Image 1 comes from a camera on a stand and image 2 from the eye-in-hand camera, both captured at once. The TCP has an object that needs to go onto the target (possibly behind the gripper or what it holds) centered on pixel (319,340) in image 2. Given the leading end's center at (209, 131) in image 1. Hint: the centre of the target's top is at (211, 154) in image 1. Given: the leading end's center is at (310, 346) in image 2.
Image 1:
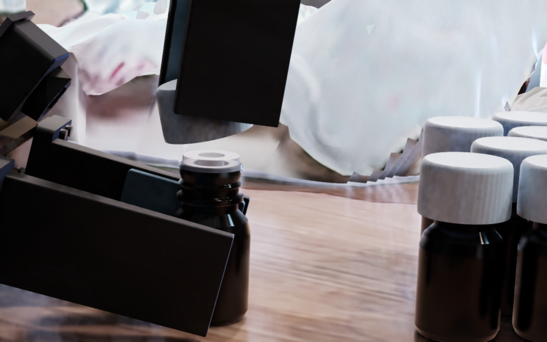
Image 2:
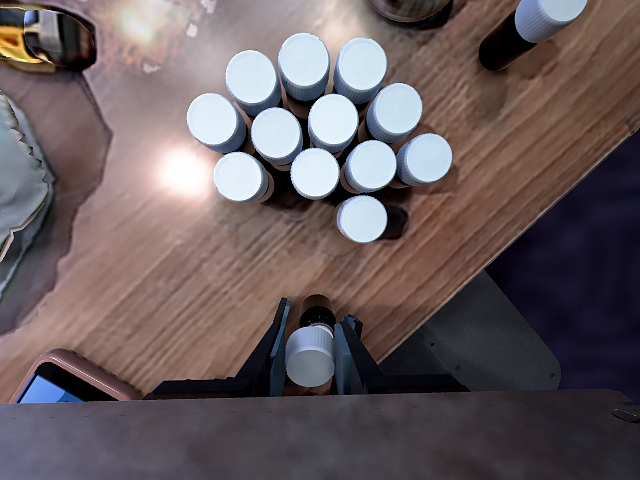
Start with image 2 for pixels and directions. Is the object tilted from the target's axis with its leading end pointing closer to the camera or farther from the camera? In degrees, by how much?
closer, 13 degrees
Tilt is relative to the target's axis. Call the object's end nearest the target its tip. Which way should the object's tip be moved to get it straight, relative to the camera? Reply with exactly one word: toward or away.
away
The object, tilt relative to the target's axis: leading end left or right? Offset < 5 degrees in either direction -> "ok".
ok
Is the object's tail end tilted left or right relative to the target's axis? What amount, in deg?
left, 1 degree
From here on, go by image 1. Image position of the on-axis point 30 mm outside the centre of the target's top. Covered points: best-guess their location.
(214, 53)
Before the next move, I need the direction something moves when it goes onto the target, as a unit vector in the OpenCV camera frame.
[-0.04, 0.98, 0.19]
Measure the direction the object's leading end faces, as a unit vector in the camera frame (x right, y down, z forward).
[0.18, 0.96, 0.22]
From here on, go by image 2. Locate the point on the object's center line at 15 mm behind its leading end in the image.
(310, 367)
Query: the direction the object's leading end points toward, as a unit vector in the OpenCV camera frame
[-0.03, -0.34, 0.94]
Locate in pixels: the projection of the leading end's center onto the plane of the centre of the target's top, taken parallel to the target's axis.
(310, 340)
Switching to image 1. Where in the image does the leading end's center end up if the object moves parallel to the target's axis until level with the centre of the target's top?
(208, 151)
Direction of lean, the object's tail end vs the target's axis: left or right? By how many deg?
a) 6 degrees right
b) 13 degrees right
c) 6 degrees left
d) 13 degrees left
d
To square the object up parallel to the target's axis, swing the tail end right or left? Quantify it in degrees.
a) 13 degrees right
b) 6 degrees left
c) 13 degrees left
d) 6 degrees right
a
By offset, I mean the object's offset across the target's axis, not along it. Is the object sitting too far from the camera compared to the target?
Yes
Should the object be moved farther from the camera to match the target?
No
